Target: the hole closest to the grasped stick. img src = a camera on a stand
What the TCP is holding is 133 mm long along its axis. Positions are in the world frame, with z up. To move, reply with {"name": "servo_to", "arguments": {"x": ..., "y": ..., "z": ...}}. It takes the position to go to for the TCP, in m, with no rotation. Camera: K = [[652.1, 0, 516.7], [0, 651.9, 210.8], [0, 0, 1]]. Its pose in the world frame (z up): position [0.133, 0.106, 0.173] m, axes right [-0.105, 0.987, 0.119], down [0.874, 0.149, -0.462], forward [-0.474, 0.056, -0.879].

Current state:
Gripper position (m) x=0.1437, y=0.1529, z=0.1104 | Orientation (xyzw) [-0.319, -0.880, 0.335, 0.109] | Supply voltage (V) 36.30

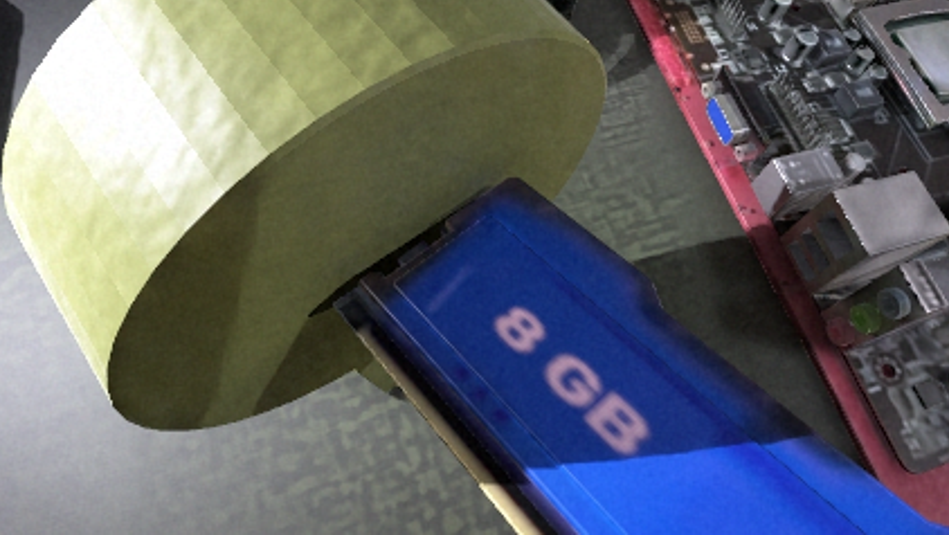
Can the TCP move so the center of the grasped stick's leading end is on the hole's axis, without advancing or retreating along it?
{"name": "servo_to", "arguments": {"x": 0.1456, "y": 0.1511, "z": 0.1047}}
